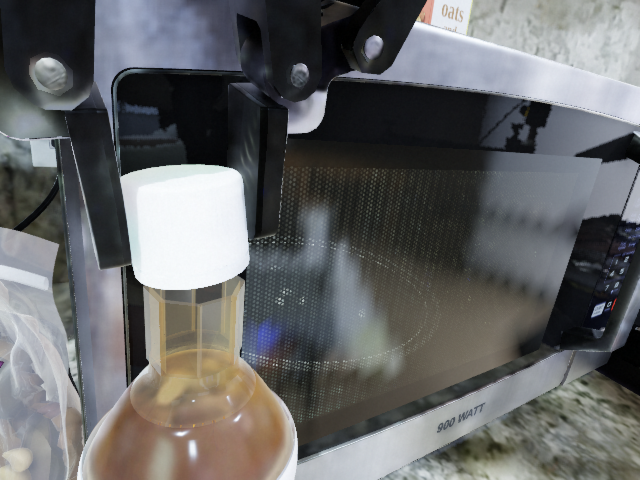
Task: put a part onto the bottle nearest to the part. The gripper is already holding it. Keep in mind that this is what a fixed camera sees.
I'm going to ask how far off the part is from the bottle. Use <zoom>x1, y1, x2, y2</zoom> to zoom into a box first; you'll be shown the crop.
<zoom>60, 120, 290, 350</zoom>
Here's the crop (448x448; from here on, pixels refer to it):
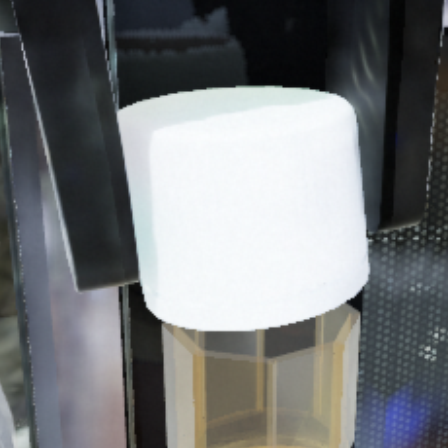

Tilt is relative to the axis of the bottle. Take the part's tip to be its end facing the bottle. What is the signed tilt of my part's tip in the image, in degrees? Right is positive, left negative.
6°

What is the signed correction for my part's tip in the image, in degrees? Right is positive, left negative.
-6°

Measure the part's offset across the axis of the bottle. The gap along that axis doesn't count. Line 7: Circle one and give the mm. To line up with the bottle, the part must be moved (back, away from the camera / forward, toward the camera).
Forward, toward the camera, 4 mm
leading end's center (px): (261, 280)
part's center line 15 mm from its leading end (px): (249, 177)
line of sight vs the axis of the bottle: 64°
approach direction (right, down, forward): [-0.11, 0.94, 0.32]
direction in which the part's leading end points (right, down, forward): [-0.01, 0.94, 0.35]
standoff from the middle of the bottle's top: 4 mm
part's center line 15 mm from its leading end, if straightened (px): (261, 177)
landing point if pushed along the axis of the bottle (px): (261, 305)
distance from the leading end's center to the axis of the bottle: 4 mm
